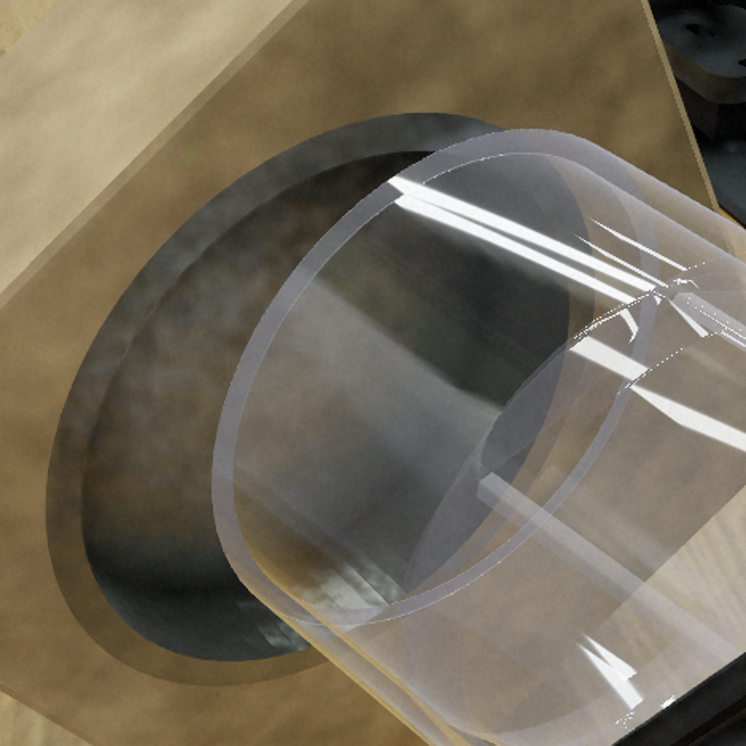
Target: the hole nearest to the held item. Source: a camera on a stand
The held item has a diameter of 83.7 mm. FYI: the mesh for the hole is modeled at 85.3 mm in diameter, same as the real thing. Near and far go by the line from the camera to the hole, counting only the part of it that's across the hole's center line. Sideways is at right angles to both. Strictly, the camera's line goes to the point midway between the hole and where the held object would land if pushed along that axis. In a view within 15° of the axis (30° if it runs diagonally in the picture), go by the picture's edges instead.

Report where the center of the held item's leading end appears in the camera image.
[449, 400]
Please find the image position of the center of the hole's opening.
[343, 432]
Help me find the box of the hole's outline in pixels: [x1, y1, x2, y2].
[80, 151, 568, 661]
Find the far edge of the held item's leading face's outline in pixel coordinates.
[563, 499]
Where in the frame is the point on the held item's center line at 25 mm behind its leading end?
[569, 485]
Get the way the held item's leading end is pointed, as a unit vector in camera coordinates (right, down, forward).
[-0.46, -0.48, 0.75]
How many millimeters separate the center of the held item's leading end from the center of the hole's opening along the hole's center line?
1.8 mm
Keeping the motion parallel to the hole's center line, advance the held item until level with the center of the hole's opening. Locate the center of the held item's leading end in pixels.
[442, 395]
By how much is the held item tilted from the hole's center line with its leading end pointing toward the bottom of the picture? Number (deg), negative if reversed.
0.9
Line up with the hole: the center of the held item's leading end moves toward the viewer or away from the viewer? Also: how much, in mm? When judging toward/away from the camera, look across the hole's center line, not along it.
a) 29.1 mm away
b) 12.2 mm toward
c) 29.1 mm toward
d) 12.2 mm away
b
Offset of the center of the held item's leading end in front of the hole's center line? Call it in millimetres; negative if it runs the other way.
-12.2
